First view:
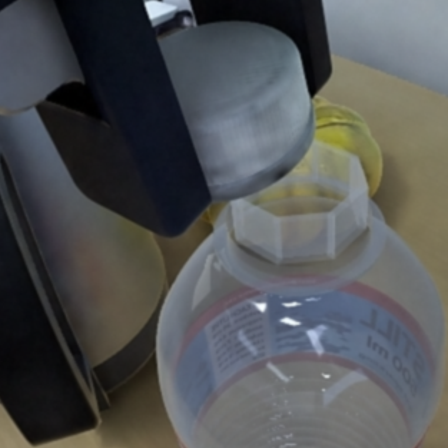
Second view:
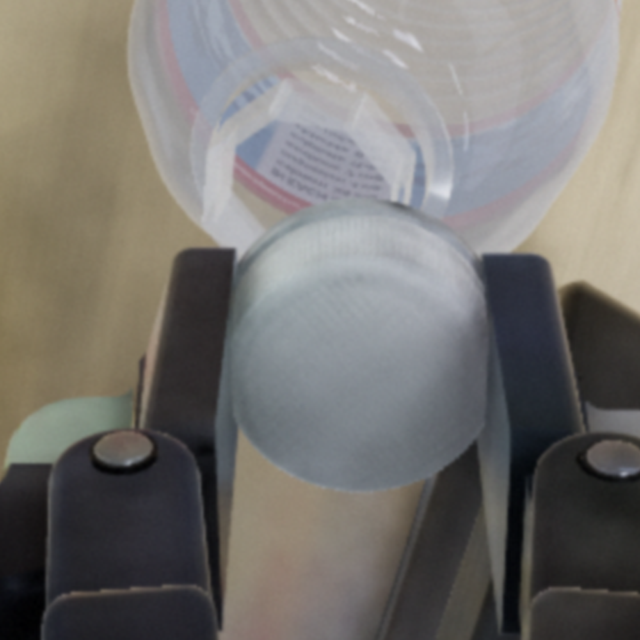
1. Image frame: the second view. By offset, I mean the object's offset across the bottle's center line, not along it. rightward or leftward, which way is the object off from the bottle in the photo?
rightward
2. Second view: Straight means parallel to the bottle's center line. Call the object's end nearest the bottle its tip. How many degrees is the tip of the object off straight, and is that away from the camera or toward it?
4°, away from the camera
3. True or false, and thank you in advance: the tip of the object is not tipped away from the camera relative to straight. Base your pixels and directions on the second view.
False
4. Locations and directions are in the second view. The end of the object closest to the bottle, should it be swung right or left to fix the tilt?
It should be swung right.
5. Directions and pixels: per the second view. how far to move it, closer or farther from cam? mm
closer, 5 mm
